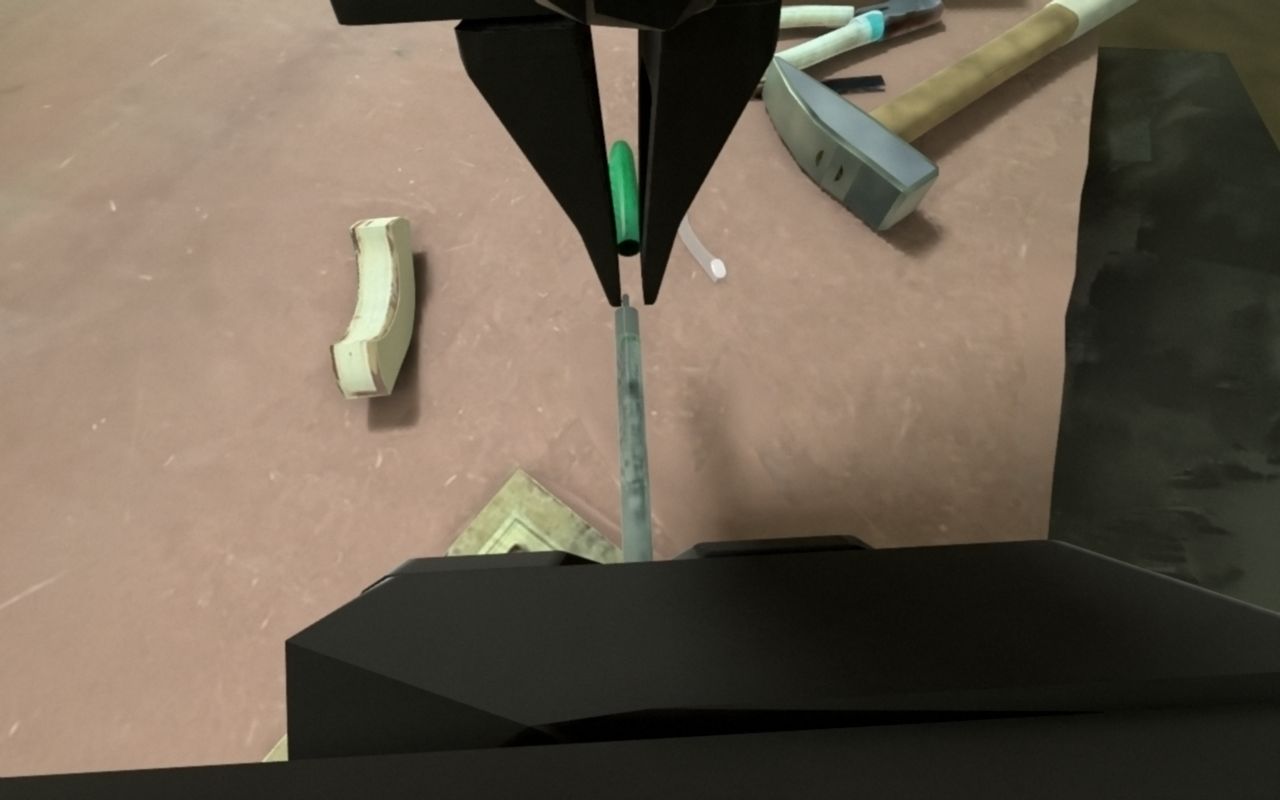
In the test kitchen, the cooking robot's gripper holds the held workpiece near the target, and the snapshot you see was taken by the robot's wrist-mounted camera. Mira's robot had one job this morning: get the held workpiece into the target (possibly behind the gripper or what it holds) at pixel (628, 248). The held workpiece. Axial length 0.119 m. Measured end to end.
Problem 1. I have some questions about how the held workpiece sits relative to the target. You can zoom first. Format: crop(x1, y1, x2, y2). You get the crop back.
crop(530, 220, 720, 410)
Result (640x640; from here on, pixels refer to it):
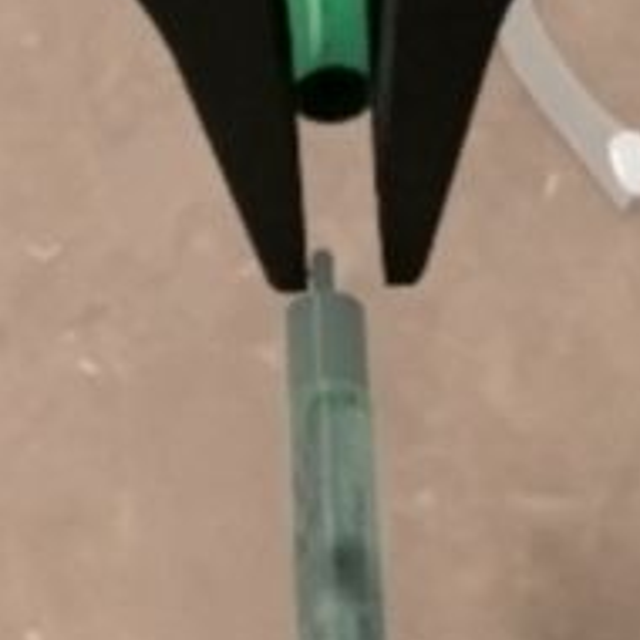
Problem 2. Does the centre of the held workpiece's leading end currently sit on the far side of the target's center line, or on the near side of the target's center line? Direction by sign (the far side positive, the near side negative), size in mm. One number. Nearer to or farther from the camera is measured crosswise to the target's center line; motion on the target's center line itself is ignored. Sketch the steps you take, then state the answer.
Leading end at (321, 250), target at (332, 95)
Gap along the axis ≈ 18.3 mm
Pushed straight in, it lands at (310, 91)
Its miss has a component of 5.3 px to the near side
Scale that way ≈ 6.99 px/mm
Offset = 5.3 / 6.99 = 0.8 mm
=> -0.8
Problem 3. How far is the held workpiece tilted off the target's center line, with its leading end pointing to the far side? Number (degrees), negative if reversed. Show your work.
Leading end at (321, 250)
30 mm back along its center line: (335, 538)
If it were straight, that would be at (343, 546)
The difference has a component of 7.2 px to the near side
At about 4.96 px/mm, that's 7.2 / 4.96 = 1.5 mm
Its back end leans asin(1.5 / 30) = 3° that way, so its leading end points to the far side
=> +3
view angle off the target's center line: 50°
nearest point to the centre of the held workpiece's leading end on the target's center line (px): (344, 253)
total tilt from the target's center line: 3°
